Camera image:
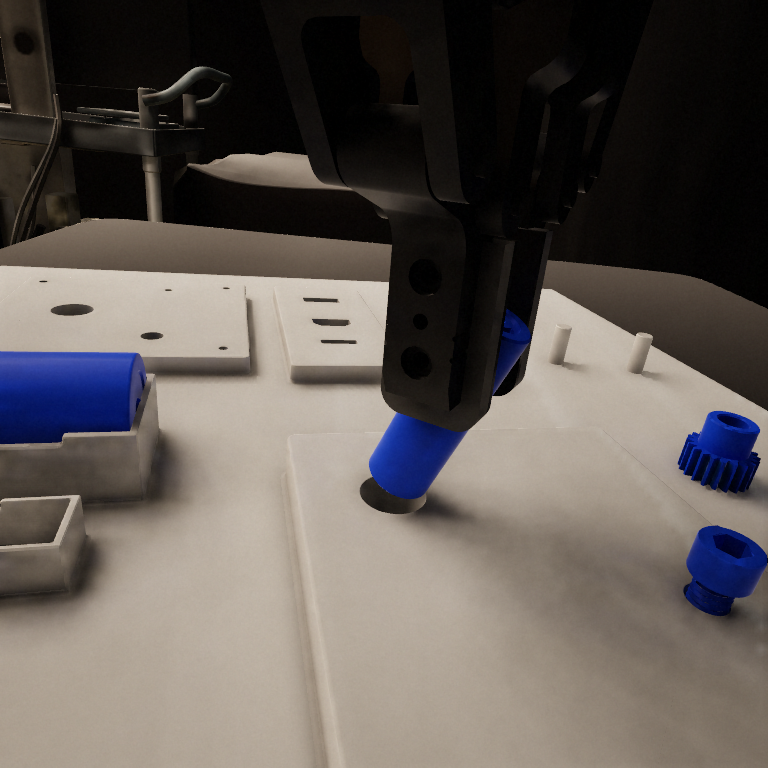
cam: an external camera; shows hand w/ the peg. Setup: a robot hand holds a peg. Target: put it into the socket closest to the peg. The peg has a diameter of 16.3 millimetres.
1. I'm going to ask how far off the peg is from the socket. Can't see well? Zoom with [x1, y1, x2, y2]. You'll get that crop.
[290, 370, 470, 550]
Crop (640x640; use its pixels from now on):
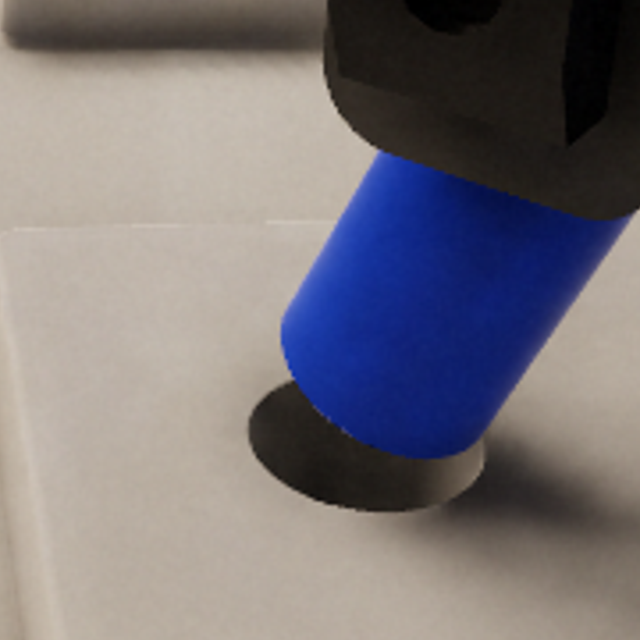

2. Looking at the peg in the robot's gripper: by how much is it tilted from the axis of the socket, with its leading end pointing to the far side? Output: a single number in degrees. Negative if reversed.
9

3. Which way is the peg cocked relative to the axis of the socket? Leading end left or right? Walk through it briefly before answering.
Leading end at (383, 371)
10 mm back along its center line: (445, 274)
If it were straight, that would be at (400, 248)
The difference has a component of 48.3 px right
At about 14.7 px/mm, that's 48.3 / 14.7 = 3.3 mm
Its back end leans asin(3.3 / 10) = 19° that way, so its leading end points left
Answer: left
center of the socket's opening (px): (366, 437)
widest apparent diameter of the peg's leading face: 232 px
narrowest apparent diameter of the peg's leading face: 146 px
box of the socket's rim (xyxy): [250, 370, 480, 510]
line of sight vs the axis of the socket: 55°
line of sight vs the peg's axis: 51°
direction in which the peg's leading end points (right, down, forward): [-0.41, 0.75, 0.53]
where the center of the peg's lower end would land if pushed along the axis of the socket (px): (374, 438)
